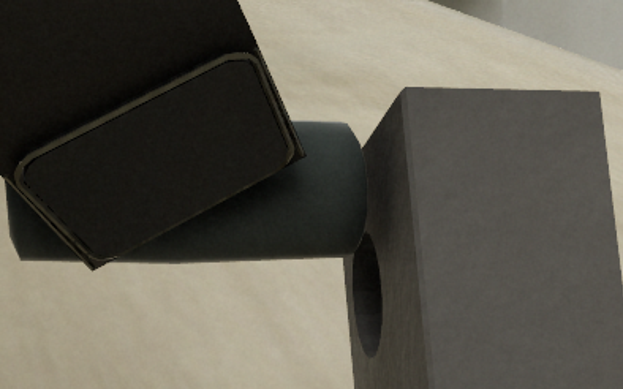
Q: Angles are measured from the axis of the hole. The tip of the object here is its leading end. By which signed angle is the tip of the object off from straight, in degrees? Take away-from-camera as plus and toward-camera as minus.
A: +7°

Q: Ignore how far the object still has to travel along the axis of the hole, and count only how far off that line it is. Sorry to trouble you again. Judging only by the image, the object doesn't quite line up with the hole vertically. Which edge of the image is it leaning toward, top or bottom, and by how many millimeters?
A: Top, 15 mm

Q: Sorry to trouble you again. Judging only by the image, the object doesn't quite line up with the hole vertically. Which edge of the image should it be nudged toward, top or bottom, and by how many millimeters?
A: Bottom, 15 mm

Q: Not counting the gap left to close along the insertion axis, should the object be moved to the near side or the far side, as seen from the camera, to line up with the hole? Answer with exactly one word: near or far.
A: far

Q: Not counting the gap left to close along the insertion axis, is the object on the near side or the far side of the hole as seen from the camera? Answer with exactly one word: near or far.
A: near

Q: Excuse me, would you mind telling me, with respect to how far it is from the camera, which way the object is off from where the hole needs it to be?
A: Too near the camera
